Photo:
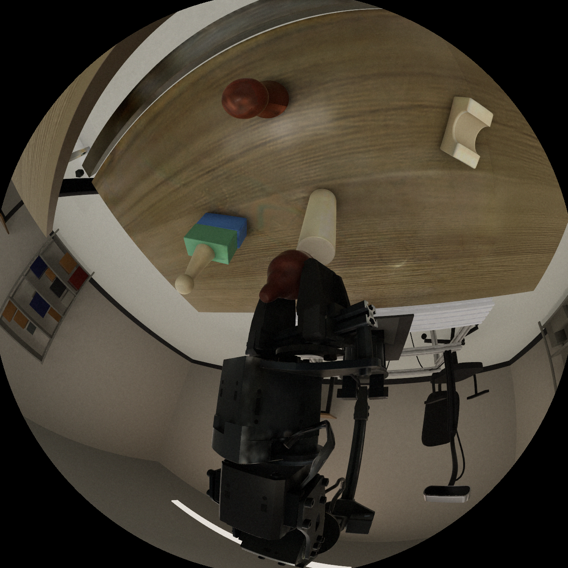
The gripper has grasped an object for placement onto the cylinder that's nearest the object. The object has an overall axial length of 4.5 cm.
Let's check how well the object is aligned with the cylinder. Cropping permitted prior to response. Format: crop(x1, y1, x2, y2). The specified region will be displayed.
crop(190, 220, 340, 370)
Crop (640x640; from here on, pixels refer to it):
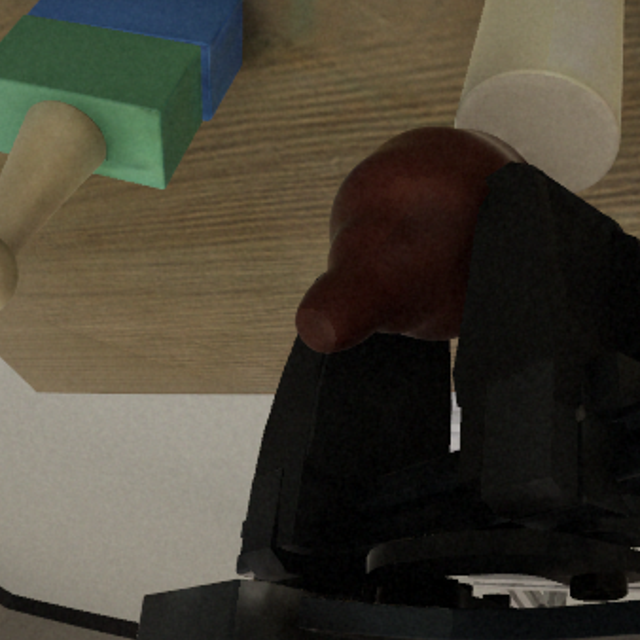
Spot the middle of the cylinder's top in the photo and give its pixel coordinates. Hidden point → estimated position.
(536, 141)
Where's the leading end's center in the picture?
(476, 200)
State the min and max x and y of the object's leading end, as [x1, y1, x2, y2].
[409, 126, 547, 270]
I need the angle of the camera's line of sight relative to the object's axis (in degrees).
36.3
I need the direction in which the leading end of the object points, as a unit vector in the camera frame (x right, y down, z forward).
[0.53, -0.44, 0.73]
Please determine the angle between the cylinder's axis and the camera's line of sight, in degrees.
41.0
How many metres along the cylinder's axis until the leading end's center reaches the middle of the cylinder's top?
0.0138 m
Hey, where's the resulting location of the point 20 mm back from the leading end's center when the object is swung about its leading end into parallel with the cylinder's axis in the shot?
(456, 292)
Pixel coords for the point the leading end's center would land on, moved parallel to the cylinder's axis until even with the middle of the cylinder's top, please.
(487, 146)
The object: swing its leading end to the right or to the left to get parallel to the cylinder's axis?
Left
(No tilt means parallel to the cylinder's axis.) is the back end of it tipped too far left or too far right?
left
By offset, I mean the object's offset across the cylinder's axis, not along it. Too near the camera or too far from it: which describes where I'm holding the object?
Too far from it.
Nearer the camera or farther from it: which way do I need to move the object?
Nearer the camera.
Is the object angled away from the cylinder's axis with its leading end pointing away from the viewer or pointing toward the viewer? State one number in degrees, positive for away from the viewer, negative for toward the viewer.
+16.9
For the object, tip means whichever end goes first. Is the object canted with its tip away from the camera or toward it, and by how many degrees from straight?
Tip away from the camera, 16.9°
